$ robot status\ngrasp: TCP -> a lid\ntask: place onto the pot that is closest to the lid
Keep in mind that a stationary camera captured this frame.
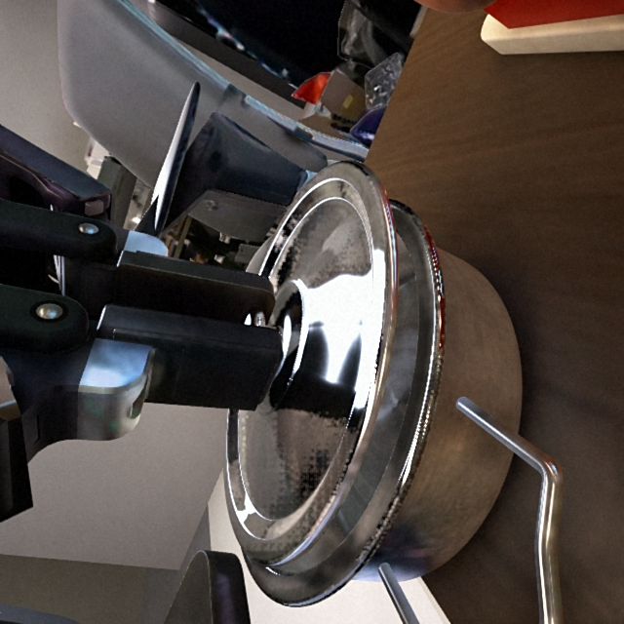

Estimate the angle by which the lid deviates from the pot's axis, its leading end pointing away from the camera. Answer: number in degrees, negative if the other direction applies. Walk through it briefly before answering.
If it were straight, the lid would be seen about 70° from end-on
It's seen about 70° from end-on
Its tail end leans 70 - 70 = 0°
Answer: 0
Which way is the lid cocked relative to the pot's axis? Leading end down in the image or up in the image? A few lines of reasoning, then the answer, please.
Leading end at x=288, y=348
10 mm back along its center line: x=252, y=340
If it were straight, that would be at x=253, y=337
The difference has a component of 3.3 px down in the image
At about 4.0 px/mm, that's 3.3 / 4.0 = 0.8 mm
Its tail end leans asin(0.8 / 10) = 5° that way, so its leading end points up in the image
Answer: Up
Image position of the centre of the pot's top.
x=304, y=376
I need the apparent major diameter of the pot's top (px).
424 px
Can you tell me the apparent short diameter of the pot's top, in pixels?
179 px
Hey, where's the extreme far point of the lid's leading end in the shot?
x=245, y=338
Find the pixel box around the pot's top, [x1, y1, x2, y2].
[233, 196, 438, 606]
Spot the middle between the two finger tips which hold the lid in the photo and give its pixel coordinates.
x=264, y=343
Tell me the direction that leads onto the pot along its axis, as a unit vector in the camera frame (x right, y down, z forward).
[0.88, 0.32, 0.36]
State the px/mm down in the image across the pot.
3.8
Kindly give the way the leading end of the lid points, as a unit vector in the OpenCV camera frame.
[0.90, 0.24, 0.37]
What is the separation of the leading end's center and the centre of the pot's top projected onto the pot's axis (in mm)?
6.5 mm
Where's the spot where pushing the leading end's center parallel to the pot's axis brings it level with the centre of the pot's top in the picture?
x=310, y=355
